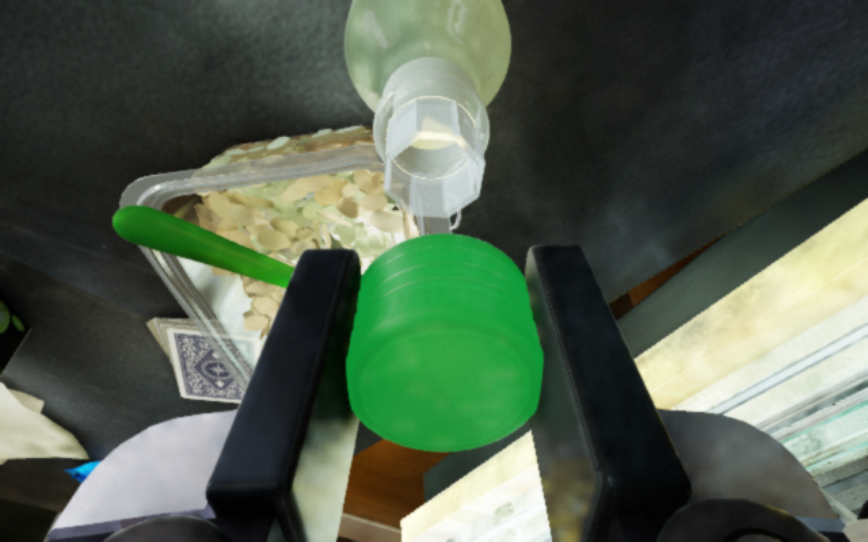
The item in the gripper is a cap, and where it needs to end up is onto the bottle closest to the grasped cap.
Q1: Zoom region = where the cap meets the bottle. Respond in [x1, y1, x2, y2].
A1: [170, 42, 670, 542]
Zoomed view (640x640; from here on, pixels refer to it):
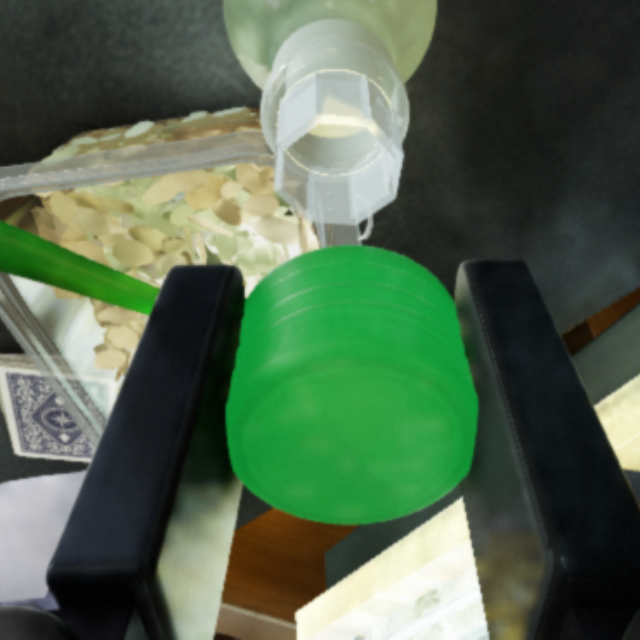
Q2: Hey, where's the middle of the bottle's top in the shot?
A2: [337, 173]
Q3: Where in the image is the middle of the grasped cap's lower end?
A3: [348, 331]
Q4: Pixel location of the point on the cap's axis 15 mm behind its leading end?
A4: [352, 426]
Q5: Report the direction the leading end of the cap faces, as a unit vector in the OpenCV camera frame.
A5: [-0.01, -0.57, 0.82]
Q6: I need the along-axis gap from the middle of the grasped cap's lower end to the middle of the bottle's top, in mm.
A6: 31.2 mm
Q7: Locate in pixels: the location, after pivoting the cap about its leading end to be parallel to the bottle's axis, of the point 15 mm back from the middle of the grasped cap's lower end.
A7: [353, 441]
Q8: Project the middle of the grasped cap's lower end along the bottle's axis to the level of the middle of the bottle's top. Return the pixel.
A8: [340, 182]
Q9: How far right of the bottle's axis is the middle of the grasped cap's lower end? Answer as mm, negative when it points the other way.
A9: +0.4
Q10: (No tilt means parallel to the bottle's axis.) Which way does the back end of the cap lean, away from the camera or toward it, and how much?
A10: Toward the camera, 9 degrees.
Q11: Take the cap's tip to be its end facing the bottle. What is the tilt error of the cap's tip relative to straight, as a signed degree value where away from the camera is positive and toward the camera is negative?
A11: +9°
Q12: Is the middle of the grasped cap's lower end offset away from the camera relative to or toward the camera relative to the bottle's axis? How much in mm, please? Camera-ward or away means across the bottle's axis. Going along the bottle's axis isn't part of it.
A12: away, 1.7 mm
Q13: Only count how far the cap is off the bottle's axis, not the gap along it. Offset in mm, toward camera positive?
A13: -1.7 mm
